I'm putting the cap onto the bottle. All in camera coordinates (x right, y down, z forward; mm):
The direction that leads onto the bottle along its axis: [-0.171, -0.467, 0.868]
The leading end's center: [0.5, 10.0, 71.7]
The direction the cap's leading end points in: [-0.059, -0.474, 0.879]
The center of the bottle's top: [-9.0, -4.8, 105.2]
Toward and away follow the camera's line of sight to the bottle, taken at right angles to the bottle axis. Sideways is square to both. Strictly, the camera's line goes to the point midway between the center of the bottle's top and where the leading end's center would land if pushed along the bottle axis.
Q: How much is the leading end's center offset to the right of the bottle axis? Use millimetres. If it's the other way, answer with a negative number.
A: 3.6
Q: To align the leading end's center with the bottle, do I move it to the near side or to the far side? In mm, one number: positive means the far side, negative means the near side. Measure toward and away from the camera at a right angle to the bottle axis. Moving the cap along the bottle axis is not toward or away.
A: 2.2
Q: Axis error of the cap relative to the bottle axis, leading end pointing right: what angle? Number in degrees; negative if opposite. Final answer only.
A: 6
